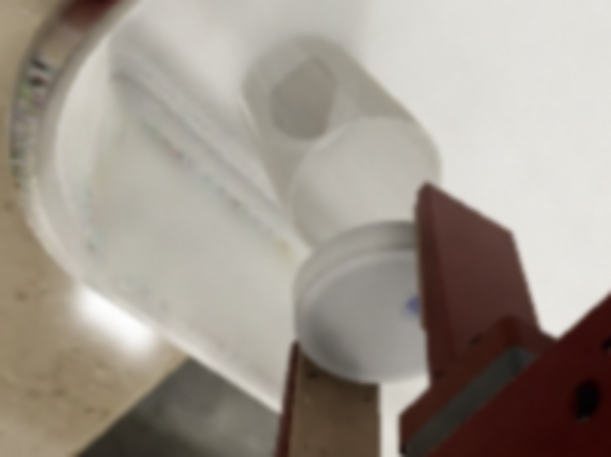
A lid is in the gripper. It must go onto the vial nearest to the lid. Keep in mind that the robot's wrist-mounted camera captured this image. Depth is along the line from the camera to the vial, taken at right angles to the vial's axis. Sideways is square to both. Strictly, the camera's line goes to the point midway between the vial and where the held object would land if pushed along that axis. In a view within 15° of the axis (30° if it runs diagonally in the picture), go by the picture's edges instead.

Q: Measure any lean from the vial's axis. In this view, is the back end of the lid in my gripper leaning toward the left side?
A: Yes

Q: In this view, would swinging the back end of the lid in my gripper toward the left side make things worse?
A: Yes

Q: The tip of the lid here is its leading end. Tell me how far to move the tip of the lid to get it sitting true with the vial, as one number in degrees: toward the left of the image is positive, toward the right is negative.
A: 16°

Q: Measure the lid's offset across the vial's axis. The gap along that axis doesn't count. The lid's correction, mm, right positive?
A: 9.3 mm

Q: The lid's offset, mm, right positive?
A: -9.3 mm

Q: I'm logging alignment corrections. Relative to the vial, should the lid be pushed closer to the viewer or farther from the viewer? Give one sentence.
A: It should be pushed closer to the viewer.

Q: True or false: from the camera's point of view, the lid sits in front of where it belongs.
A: False

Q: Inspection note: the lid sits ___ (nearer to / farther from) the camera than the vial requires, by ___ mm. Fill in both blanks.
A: Farther from, 9.7 mm
